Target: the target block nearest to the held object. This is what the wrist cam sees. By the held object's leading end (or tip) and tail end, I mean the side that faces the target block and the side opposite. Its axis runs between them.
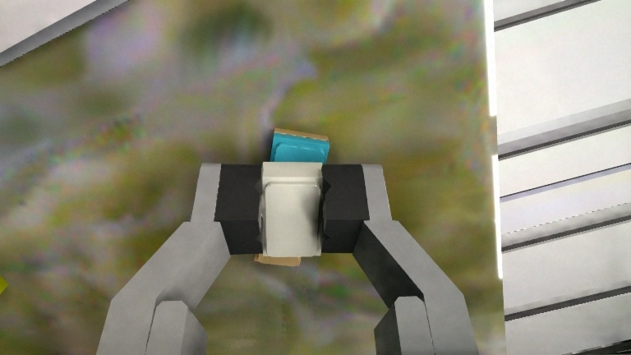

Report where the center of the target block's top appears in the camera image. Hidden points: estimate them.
(292, 193)
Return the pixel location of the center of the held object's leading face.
(292, 200)
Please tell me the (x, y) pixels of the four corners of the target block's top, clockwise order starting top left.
(276, 143), (326, 151), (306, 237), (261, 231)
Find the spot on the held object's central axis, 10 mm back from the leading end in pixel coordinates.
(292, 219)
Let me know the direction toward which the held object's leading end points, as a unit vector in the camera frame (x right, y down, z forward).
[-0.06, -0.43, 0.90]
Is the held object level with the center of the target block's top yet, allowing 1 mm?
No
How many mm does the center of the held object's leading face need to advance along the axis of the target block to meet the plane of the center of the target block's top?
3.8 mm
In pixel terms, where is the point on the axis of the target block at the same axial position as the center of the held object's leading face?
(292, 200)
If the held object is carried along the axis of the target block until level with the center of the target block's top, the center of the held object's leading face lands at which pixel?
(292, 193)
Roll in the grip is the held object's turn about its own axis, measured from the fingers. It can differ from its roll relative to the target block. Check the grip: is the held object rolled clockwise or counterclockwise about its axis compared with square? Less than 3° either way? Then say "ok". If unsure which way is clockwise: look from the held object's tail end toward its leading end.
ok
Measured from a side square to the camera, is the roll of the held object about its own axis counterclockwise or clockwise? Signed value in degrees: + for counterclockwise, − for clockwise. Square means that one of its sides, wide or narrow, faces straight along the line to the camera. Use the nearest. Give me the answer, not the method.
-1
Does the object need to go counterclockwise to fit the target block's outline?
No
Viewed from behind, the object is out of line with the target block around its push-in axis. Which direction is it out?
Counterclockwise
